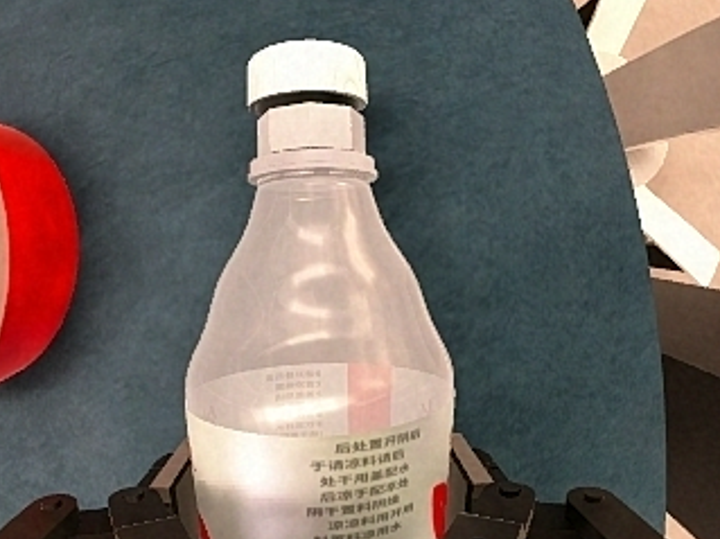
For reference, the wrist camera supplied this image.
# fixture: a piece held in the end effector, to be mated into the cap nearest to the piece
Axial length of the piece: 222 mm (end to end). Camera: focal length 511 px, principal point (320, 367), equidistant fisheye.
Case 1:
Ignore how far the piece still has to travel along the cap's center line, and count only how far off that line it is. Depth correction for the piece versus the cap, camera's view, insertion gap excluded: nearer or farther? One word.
farther

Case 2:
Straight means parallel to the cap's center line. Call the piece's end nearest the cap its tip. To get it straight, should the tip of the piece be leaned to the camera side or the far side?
Lean it 2° to the camera side.

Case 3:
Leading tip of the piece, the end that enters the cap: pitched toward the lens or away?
Away

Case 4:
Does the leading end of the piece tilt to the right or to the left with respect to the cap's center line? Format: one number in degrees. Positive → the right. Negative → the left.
0

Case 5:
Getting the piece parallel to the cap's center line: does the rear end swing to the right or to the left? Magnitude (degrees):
0°

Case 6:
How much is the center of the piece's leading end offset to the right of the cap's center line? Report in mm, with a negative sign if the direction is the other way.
0.7
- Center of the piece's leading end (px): (310, 117)
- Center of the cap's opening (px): (307, 106)
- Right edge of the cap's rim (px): (359, 105)
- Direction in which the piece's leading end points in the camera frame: [-0.03, -0.98, -0.21]
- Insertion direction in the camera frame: [-0.03, -0.97, -0.25]
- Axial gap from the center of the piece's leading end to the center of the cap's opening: 5.5 mm
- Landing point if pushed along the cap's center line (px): (309, 97)
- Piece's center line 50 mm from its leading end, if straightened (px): (317, 313)
